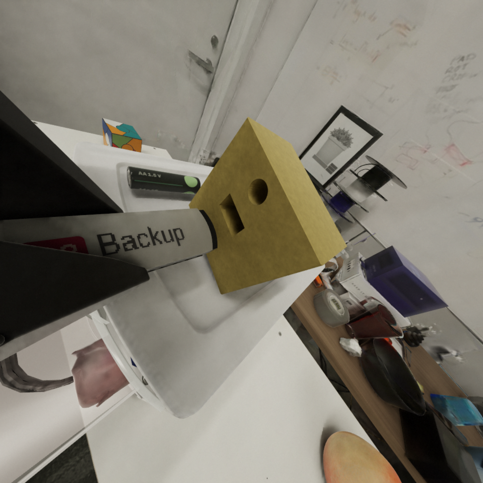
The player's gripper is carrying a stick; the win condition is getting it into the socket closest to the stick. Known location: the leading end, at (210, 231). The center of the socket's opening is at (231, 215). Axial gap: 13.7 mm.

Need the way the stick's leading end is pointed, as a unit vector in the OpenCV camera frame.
[0.69, -0.21, 0.69]

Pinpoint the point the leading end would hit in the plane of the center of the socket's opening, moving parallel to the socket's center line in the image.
(232, 228)

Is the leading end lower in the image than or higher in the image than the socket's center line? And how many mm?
lower, 6.5 mm

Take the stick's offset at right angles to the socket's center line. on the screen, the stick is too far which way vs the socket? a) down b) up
a

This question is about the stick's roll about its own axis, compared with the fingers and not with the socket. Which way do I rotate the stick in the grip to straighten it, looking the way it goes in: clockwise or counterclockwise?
counterclockwise

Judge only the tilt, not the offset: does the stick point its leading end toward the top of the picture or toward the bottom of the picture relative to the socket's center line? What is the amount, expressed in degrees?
up, 3 degrees

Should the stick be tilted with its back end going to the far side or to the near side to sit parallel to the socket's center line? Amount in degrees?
0 degrees

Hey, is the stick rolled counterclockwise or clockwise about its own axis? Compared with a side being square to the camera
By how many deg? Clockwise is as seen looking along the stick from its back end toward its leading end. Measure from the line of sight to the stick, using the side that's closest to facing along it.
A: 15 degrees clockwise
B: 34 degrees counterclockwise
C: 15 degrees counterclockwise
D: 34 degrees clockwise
C

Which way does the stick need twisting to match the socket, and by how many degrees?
Counterclockwise, 5°

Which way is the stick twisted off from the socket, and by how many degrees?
Clockwise, 5°
